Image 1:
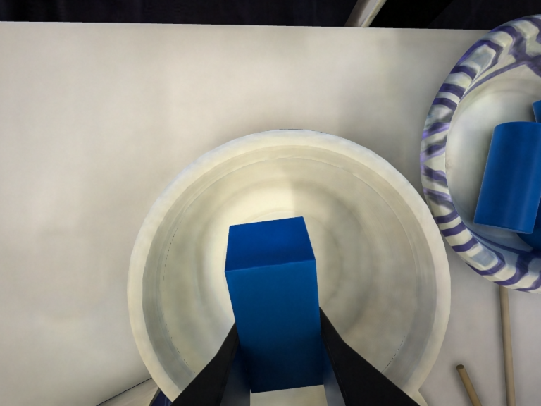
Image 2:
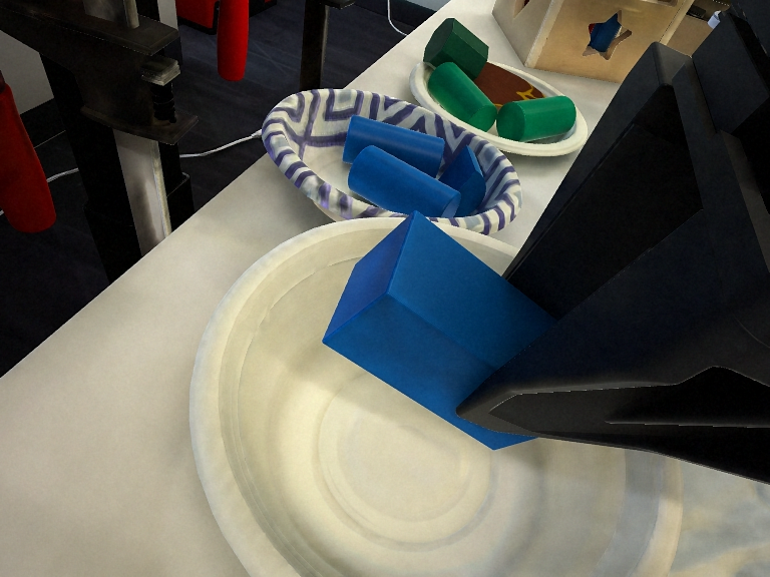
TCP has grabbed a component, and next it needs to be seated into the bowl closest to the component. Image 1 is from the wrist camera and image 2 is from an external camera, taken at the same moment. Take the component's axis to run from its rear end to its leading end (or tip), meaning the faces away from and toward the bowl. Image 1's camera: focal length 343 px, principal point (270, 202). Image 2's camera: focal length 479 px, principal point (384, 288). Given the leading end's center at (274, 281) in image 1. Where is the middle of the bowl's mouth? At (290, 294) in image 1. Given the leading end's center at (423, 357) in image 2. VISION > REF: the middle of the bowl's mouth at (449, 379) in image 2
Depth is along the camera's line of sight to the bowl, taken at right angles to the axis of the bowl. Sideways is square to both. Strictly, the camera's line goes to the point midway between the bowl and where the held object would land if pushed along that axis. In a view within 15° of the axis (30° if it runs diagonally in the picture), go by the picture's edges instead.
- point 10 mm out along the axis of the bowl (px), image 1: (292, 301)
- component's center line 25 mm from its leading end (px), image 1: (278, 325)
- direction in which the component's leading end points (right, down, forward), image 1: [-0.05, -0.44, 0.90]
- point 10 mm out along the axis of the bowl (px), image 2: (459, 363)
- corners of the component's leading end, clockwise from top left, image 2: (354, 264), (502, 368), (493, 451), (320, 343)
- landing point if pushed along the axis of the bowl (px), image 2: (410, 384)
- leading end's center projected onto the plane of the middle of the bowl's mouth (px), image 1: (273, 272)

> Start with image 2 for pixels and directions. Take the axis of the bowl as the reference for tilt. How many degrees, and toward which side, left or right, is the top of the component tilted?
24 degrees, right

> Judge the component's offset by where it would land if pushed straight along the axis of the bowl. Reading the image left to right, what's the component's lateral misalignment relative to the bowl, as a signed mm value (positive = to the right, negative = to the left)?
-10 mm

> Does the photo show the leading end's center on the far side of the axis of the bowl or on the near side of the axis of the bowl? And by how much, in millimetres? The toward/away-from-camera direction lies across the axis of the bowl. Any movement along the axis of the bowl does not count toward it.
near side, 9 mm
